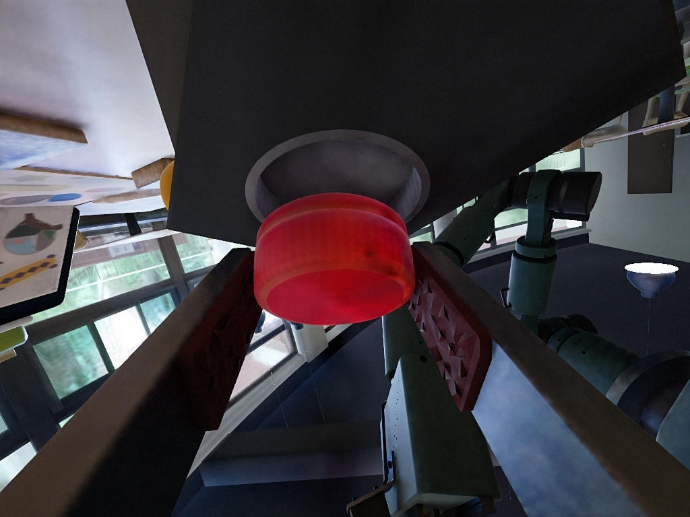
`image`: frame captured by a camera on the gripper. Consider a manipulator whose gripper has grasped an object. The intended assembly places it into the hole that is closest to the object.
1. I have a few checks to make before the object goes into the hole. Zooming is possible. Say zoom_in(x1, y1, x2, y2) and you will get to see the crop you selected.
zoom_in(190, 90, 470, 370)
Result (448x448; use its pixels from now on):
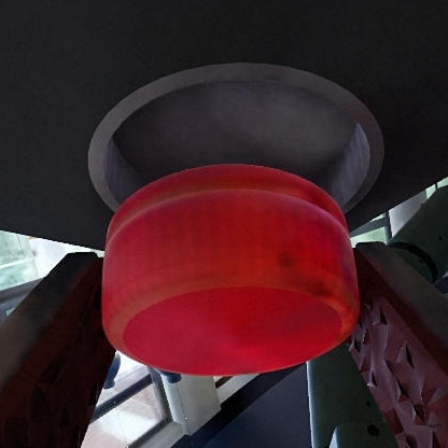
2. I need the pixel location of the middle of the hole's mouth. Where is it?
(238, 183)
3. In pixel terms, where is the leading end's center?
(229, 249)
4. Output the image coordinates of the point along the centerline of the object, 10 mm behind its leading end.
(231, 299)
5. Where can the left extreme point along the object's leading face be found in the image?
(111, 256)
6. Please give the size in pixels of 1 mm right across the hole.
6.0
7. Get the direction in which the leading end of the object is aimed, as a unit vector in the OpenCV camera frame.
[-0.07, -0.84, 0.53]
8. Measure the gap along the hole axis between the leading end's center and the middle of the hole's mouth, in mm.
8
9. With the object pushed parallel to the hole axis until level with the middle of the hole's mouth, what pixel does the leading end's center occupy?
(227, 210)
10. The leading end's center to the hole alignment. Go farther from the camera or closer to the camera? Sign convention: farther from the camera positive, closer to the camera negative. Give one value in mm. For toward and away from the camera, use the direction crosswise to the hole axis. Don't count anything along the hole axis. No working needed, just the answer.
-8
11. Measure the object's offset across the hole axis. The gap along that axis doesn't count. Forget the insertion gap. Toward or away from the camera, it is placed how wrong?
Too far away from the camera
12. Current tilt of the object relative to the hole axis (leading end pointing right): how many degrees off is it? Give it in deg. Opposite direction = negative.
0
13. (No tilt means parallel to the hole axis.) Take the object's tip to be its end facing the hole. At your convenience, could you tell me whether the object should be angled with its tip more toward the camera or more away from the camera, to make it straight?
Toward
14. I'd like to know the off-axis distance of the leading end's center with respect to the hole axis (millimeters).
9
